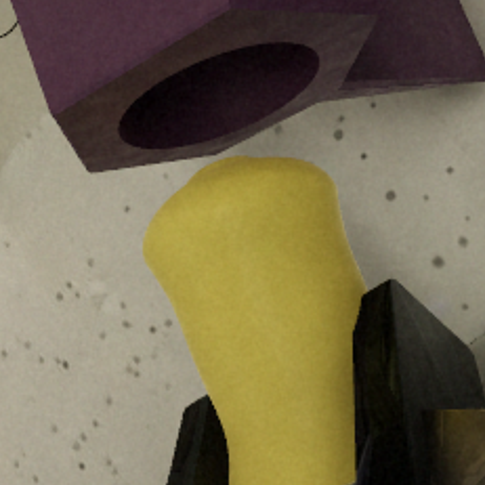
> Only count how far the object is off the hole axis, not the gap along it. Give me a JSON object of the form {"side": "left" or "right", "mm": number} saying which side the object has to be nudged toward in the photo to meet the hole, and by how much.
{"side": "right", "mm": 4.2}

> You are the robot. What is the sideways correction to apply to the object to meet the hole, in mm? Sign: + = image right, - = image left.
+4.2 mm
